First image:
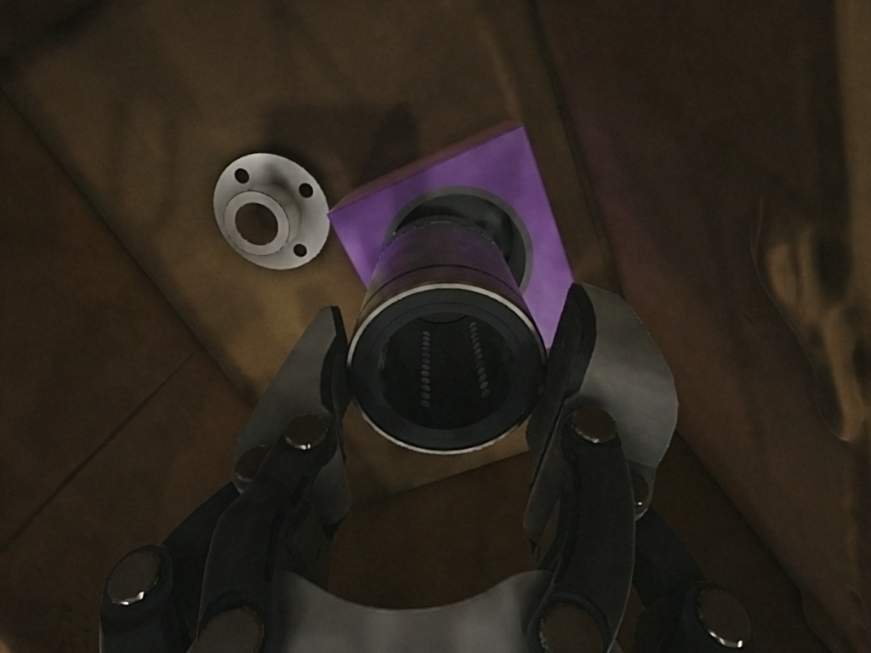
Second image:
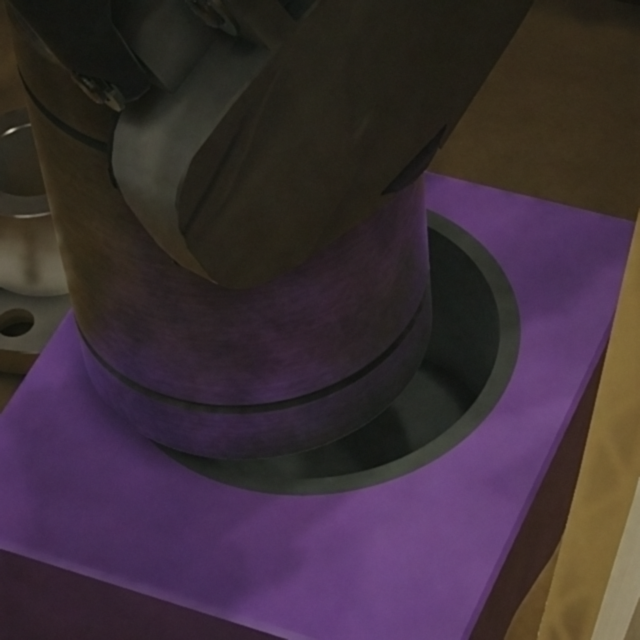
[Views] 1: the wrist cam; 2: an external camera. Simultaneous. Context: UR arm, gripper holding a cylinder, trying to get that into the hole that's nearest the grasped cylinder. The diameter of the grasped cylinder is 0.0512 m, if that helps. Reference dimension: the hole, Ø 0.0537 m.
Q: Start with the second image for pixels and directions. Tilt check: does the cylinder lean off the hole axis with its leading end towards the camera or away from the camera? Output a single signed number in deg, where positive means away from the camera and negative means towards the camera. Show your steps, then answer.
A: Leading end at (257, 324)
10 mm back along its center line: (250, 278)
If it were straight, that would be at (249, 277)
The difference has a component of 0.6 px towards the camera
At about 5.05 px/mm, that's 0.6 / 5.05 = 0.1 mm
Its rear end leans asin(0.1 / 10) = 1° that way, so its leading end points away from the camera
Final answer: 1
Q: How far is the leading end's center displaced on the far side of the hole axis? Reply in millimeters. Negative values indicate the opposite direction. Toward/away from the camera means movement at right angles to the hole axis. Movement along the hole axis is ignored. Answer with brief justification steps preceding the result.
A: The second image: leading end at (257, 324), hole at (315, 334)
The first image: leading end at (440, 280), hole at (456, 264)
Let g be the gap along the axis, d the offset away from the second image's camera, and s the offset to the right in the second image
s ≈ -8.3 mm
In the second image it looks 2.5 mm out along the axis: 0.67 g + 0.74 d + 0.01 s = 2.5
In the first image it looks 5.4 mm out along the axis: 0.31 g - 0.66 d - 0.68 s = 5.4
Solving: g = 2.3 mm, d = 1.4 mm
Final answer: 1.4
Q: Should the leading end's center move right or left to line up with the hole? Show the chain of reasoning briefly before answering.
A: Leading end at (257, 324), hole at (315, 334)
Gap along the axis ≈ 2.2 mm
Pushed straight in, it lands at (258, 334)
Its miss has a component of 56.7 px left
Scale that way ≈ 6.83 px/mm
Offset = 56.7 / 6.83 = 8.3 mm
Final answer: right
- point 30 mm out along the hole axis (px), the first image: (460, 293)
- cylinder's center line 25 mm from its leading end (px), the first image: (442, 305)
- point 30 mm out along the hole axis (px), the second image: (297, 188)
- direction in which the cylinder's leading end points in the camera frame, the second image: [0.08, 0.66, 0.74]
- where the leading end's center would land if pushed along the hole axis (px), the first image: (440, 278)
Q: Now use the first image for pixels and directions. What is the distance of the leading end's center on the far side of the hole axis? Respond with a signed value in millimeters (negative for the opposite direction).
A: 5.3
